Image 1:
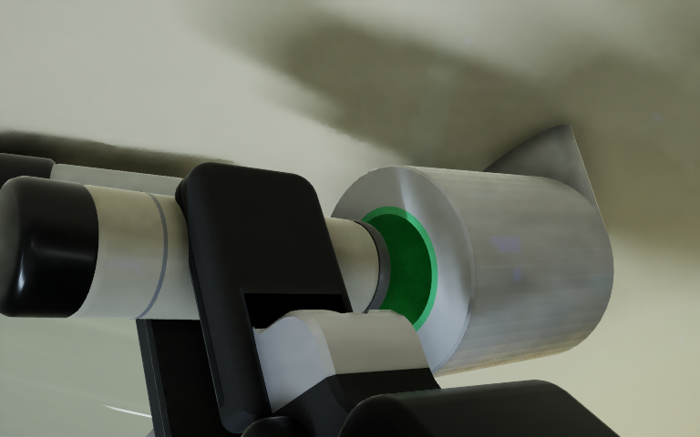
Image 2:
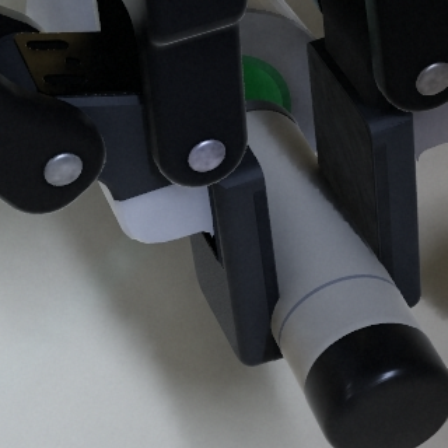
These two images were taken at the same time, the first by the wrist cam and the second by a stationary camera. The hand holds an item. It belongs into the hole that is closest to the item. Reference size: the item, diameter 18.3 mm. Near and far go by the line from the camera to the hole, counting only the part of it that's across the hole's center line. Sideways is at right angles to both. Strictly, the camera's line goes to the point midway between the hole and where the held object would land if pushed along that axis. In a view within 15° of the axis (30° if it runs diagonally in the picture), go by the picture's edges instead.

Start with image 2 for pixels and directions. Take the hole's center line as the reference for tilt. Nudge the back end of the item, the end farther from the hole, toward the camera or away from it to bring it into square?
Toward the camera
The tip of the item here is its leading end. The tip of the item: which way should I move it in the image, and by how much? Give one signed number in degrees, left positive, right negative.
3°
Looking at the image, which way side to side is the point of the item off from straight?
Right
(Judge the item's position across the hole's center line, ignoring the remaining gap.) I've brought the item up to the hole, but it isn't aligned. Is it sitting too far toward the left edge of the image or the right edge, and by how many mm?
The right edge, 0.9 mm
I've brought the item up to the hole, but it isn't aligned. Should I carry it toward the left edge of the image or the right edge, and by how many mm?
The left edge, 0.9 mm
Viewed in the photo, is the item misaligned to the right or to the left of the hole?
Right
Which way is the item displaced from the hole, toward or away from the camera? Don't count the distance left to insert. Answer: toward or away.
away
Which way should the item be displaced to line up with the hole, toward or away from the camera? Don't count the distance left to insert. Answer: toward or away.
toward
